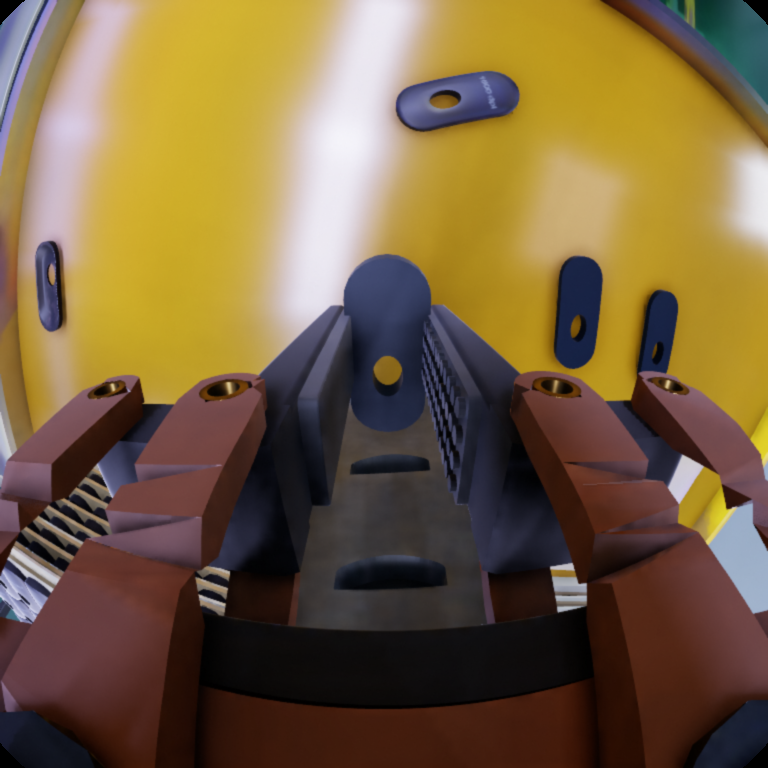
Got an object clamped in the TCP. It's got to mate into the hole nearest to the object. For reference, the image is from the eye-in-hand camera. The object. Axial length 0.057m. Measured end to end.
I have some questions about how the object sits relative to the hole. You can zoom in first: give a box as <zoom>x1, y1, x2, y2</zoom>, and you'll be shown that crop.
<zoom>250, 180, 570, 500</zoom>
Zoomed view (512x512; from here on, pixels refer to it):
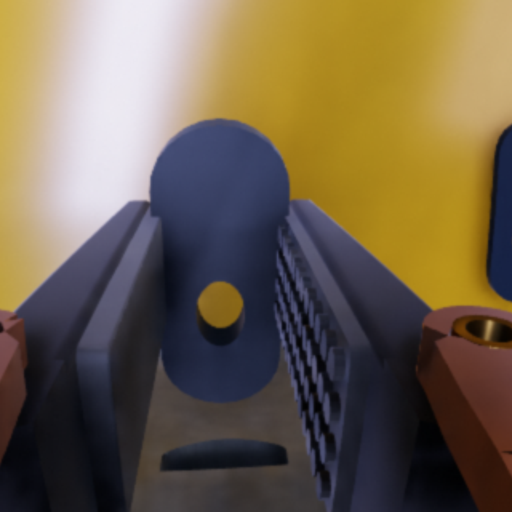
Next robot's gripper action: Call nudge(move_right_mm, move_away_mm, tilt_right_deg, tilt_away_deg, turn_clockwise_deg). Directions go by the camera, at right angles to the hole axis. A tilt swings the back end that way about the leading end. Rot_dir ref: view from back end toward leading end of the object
nudge(-0.3, -1.8, -3, 10, 0)
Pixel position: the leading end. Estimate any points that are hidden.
[220, 394]
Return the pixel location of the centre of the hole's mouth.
[223, 453]
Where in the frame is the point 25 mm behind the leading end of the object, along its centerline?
[220, 290]
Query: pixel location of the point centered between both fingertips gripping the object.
[219, 257]
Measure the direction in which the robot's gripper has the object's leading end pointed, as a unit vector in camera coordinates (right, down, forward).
[0.01, 0.83, 0.55]
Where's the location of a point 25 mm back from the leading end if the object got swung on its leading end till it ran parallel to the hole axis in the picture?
[211, 281]
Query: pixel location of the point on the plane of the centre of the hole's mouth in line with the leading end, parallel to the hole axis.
[225, 448]
